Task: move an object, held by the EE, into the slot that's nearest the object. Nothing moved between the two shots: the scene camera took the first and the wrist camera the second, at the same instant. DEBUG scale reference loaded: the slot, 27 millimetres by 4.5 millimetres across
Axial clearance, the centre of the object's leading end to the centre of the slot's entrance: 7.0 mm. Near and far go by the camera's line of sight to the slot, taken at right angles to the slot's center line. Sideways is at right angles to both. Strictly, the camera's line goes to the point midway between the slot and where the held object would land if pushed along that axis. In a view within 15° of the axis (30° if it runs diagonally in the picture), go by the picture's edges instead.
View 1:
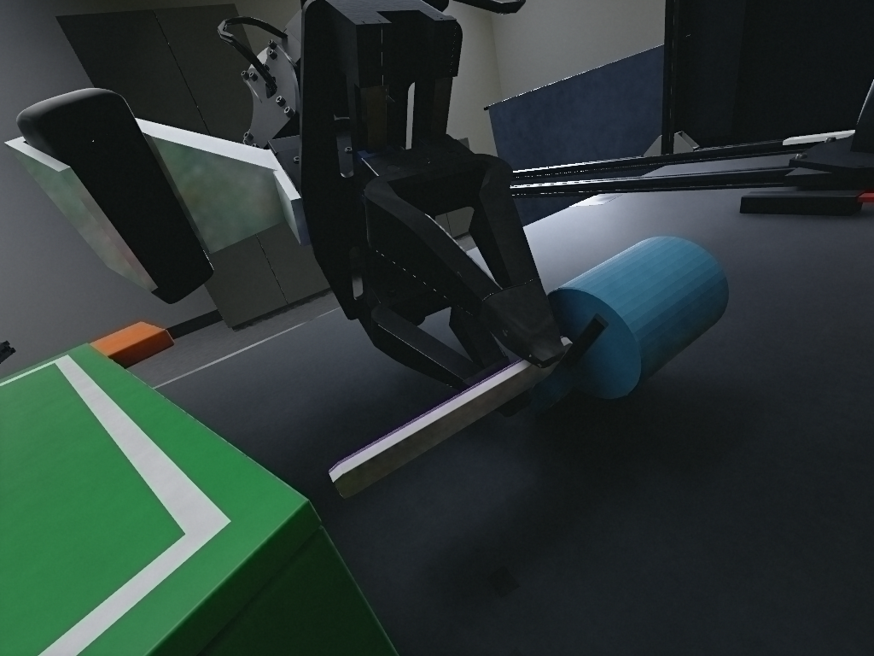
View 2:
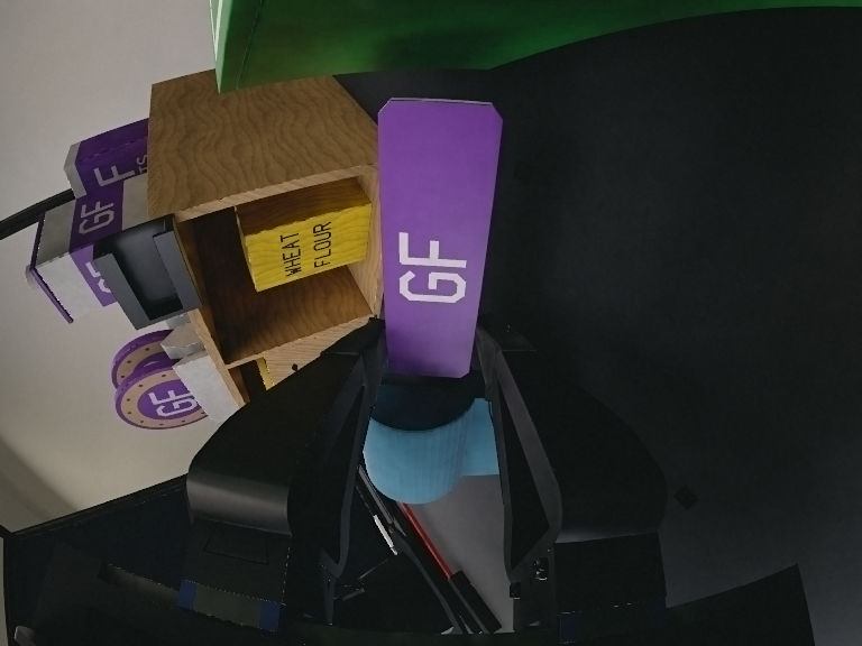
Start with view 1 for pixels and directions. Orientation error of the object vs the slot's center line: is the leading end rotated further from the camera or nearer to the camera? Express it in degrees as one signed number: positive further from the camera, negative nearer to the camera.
-1
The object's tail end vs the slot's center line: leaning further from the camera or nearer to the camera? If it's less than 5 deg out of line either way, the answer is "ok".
ok
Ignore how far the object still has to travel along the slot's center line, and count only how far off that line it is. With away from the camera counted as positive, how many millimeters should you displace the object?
-5.3 mm
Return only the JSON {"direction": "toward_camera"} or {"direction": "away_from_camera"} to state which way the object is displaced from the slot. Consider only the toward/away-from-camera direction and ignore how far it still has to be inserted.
{"direction": "away_from_camera"}
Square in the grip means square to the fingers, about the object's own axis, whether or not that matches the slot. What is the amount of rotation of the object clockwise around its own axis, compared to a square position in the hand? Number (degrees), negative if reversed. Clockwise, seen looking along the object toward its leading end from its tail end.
1
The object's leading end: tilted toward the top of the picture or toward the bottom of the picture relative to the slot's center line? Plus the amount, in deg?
down, 3 deg
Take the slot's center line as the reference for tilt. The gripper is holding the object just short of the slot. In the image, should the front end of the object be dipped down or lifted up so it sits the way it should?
up
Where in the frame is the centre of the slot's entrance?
(581, 345)
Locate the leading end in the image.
(558, 355)
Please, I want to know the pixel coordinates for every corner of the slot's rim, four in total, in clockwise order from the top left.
(594, 317), (605, 327), (571, 368), (562, 359)
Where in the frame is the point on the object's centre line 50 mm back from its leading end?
(440, 424)
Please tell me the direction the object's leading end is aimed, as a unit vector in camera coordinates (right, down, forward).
[0.84, -0.39, 0.37]
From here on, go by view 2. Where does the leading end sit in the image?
(428, 372)
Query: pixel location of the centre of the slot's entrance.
(414, 380)
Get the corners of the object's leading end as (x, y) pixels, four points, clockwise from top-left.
(393, 366), (464, 370), (464, 378), (392, 374)
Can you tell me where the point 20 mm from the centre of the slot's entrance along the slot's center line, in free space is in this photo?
(414, 336)
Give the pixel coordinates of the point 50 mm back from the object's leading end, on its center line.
(434, 238)
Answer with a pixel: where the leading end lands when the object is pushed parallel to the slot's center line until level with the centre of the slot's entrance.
(428, 386)
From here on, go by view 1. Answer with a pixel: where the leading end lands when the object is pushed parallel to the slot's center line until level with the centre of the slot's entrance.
(571, 347)
